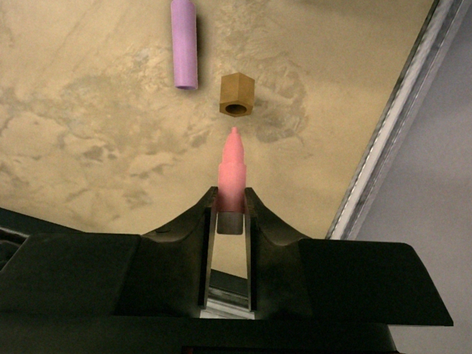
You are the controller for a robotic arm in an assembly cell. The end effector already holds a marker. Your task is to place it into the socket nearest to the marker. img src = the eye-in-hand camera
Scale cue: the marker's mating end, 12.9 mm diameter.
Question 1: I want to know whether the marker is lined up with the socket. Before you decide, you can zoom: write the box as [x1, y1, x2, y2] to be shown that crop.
[160, 90, 280, 210]
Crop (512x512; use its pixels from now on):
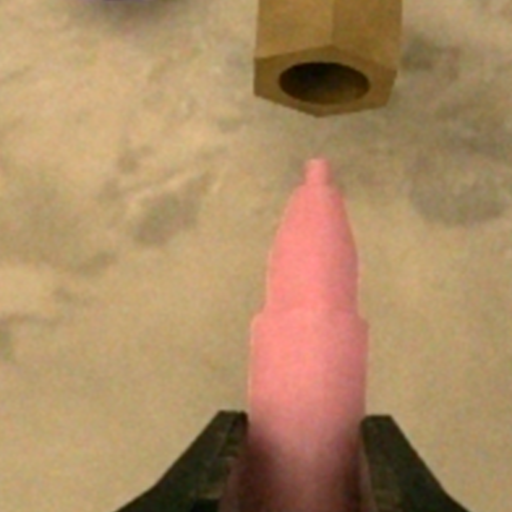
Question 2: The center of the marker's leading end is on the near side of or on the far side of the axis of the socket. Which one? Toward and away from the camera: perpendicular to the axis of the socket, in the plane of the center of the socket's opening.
near side
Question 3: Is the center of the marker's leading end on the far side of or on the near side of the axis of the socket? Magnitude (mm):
5 mm to the near side
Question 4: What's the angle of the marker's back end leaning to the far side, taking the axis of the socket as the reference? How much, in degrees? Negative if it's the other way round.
-5
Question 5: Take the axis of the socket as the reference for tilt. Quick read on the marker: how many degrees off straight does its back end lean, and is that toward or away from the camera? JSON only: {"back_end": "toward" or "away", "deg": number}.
{"back_end": "toward", "deg": 5}
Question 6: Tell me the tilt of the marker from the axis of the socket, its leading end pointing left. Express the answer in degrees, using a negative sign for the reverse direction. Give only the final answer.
0
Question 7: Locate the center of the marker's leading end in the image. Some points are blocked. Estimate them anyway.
[319, 159]
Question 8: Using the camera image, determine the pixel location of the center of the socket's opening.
[323, 84]
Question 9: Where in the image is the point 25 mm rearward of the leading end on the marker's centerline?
[312, 292]
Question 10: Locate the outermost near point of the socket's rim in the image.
[325, 61]
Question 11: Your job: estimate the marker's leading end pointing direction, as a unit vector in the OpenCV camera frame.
[0.04, -0.97, 0.24]
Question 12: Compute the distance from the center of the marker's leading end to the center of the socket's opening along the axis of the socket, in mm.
17
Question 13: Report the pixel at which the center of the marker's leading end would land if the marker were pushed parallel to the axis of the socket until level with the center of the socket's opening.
[324, 71]
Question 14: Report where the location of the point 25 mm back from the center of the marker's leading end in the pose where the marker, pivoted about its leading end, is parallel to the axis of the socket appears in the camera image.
[311, 295]
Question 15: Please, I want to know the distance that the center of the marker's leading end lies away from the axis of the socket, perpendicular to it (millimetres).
5
